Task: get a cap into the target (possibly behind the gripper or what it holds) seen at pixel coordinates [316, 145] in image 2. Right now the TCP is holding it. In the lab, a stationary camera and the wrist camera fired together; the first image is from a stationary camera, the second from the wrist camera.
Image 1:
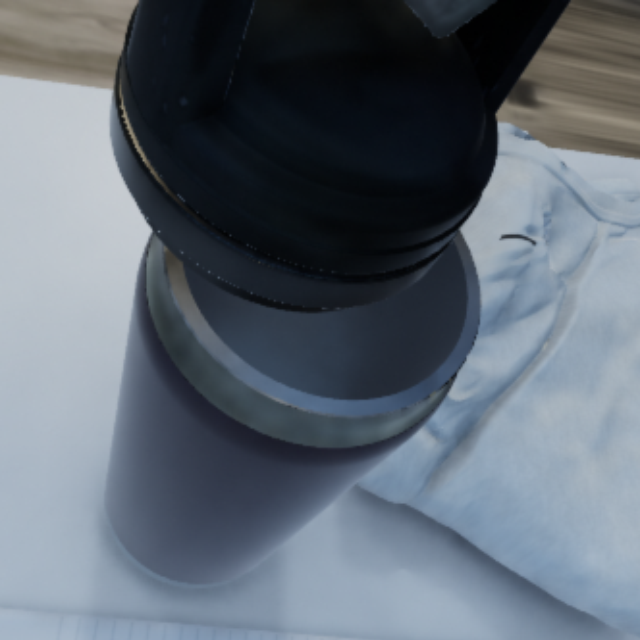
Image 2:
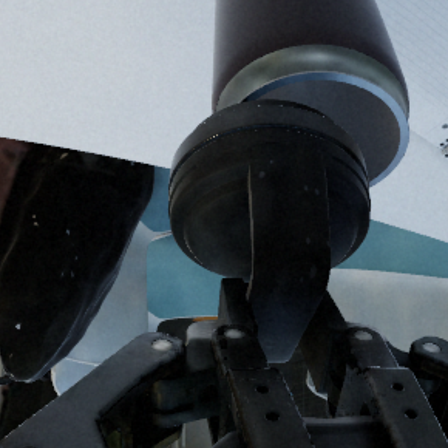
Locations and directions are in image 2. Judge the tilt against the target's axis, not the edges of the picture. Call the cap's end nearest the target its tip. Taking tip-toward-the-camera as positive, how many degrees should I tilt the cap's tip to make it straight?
4 degrees

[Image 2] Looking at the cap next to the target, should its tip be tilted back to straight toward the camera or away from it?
Its tip should be tilted back toward the camera.

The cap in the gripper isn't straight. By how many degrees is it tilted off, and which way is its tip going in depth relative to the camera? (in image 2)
4°, tip away from the camera

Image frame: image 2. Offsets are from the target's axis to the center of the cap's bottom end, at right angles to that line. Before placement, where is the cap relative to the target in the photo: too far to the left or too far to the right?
It's too far to the left.

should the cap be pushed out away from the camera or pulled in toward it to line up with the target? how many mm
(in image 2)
pulled in toward the camera, 3 mm

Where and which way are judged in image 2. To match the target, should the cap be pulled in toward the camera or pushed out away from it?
Pulled in

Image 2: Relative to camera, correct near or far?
Near
